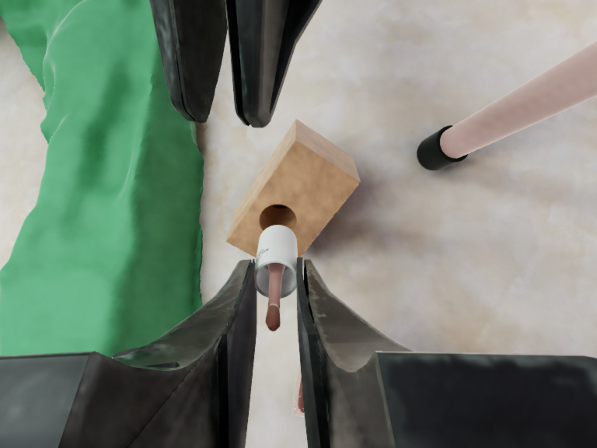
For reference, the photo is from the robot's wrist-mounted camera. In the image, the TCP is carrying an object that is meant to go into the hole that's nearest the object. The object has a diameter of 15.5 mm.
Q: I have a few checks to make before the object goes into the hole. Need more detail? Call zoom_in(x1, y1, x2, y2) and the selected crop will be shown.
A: zoom_in(210, 208, 450, 448)
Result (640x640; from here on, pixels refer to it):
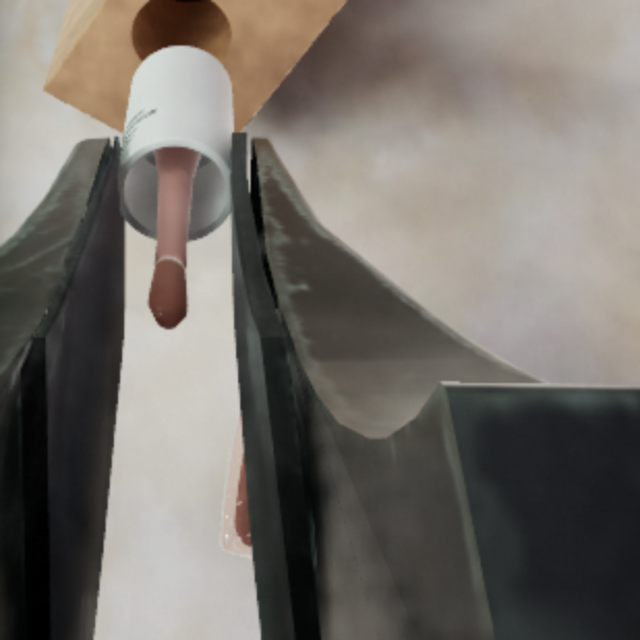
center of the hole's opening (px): (181, 36)
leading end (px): (181, 90)
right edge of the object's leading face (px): (231, 94)
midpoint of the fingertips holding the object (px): (175, 128)
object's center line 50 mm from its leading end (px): (169, 277)
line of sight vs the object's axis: 24.9°
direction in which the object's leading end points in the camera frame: [-0.02, -0.38, 0.92]
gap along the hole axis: 23.8 mm
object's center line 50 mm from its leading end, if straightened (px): (162, 318)
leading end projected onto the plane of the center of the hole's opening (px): (187, 18)

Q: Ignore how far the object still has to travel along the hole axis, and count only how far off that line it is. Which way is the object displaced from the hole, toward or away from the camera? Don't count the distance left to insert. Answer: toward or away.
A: toward

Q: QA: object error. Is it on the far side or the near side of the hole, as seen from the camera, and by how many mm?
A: Near side, 3.6 mm

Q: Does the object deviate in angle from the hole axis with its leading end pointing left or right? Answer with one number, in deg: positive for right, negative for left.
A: -0.5

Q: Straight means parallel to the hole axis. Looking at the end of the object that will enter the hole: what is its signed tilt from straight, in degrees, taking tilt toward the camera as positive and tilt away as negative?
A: -6.7°

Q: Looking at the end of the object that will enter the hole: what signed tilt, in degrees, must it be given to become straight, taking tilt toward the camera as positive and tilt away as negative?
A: 6.7°
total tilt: 6.7°
